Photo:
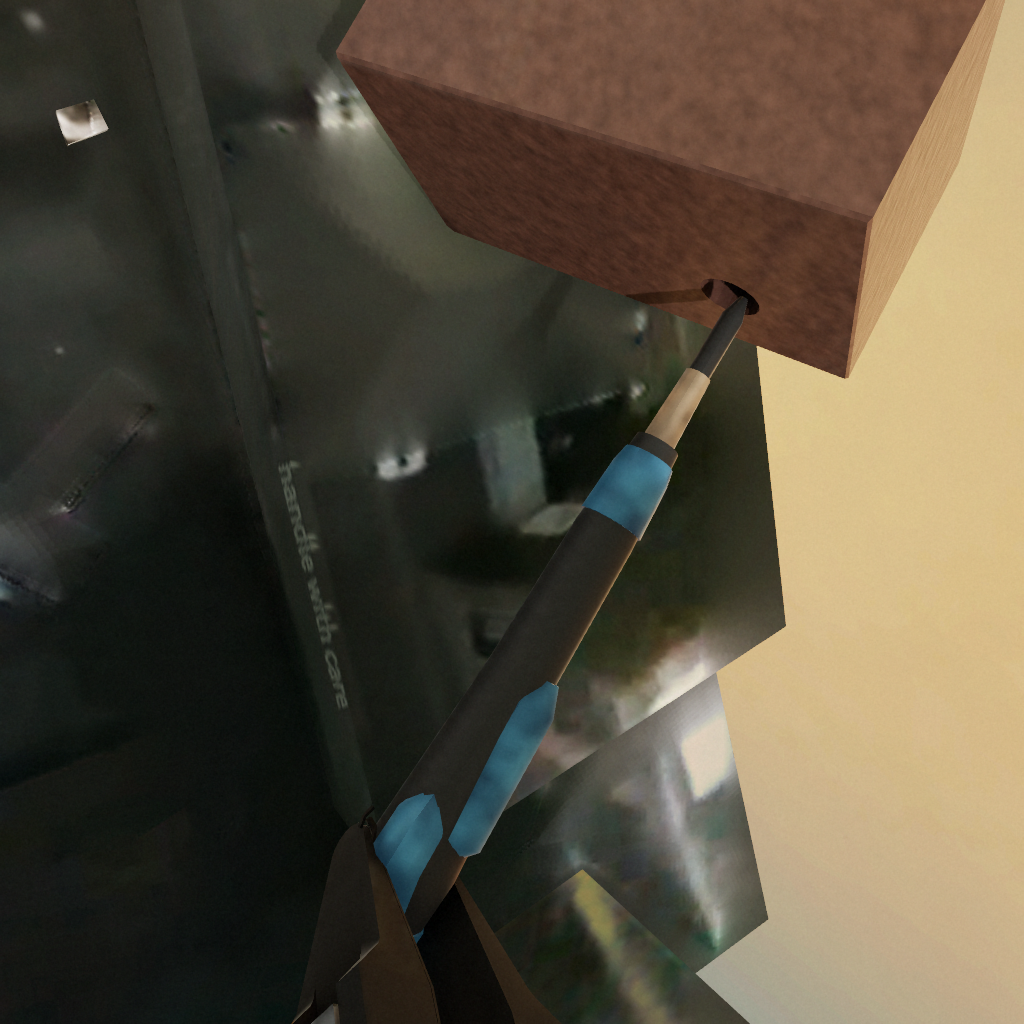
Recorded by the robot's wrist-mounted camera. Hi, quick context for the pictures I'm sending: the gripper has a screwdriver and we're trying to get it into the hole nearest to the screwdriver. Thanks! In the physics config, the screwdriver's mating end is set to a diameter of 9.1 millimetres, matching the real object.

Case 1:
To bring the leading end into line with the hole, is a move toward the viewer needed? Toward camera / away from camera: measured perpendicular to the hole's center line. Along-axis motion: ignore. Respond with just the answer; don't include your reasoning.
No

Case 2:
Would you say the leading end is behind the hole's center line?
No
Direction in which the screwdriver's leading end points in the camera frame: [0.52, -0.85, 0.09]
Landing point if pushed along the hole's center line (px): (748, 290)
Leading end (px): (743, 298)

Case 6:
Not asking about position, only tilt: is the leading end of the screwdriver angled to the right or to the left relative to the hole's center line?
Right

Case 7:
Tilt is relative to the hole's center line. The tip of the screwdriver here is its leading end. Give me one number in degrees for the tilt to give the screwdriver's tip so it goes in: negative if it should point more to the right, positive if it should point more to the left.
+3°
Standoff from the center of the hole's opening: 2 mm

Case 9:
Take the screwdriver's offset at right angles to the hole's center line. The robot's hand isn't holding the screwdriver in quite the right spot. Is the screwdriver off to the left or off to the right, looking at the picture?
It's off to the right.

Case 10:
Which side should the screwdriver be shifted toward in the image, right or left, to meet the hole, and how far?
Left, 2 mm
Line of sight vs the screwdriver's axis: 67°
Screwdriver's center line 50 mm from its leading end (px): (598, 543)
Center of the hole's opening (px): (729, 297)
